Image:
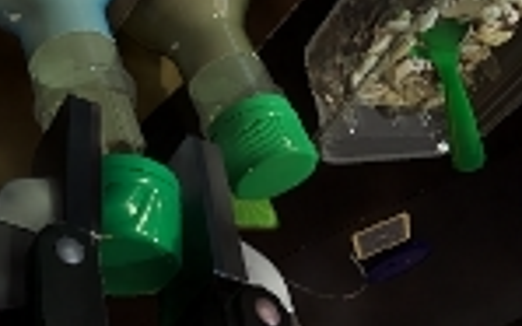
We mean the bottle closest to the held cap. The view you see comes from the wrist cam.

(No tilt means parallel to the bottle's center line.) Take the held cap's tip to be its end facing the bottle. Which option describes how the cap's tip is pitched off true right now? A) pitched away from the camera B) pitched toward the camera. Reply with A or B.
A

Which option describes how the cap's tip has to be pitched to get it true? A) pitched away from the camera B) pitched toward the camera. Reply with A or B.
B

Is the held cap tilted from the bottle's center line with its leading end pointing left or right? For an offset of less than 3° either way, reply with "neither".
right

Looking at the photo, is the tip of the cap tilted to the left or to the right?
To the right.
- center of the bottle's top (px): [104, 162]
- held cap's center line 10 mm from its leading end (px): [119, 229]
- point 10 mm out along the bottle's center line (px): [115, 201]
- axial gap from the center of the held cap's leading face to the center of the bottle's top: 9.3 mm
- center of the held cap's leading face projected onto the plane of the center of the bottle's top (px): [110, 151]
